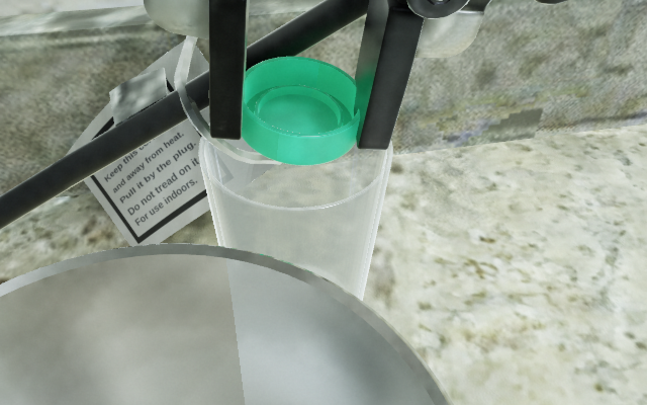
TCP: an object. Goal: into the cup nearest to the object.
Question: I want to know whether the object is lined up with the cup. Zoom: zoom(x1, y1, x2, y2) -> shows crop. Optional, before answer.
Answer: zoom(100, 10, 430, 340)
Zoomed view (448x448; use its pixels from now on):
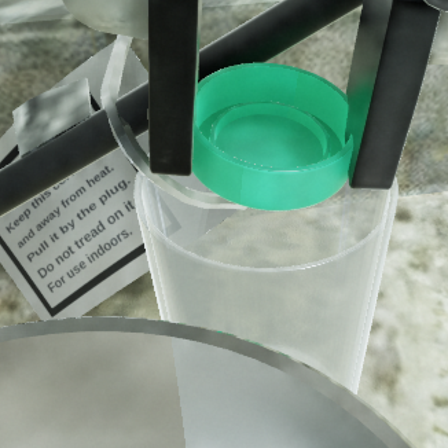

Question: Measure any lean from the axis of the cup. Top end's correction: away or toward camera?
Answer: away

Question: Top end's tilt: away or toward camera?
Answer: toward

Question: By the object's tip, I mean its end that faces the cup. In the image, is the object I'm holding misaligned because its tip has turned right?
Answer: No

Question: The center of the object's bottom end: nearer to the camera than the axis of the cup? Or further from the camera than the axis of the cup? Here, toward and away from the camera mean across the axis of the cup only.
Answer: Nearer

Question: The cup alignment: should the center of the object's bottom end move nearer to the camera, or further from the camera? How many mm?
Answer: Further, 10.8 mm

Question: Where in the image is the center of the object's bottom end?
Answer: [268, 154]

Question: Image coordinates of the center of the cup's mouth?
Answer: [266, 180]

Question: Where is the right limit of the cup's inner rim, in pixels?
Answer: [391, 180]

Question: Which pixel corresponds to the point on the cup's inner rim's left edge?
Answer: [141, 180]

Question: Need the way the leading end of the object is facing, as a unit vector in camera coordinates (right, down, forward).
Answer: [-0.13, 0.67, 0.73]

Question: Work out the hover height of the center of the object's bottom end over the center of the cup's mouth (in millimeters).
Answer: 14.3 mm

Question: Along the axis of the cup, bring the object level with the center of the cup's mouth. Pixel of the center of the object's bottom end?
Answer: [269, 215]
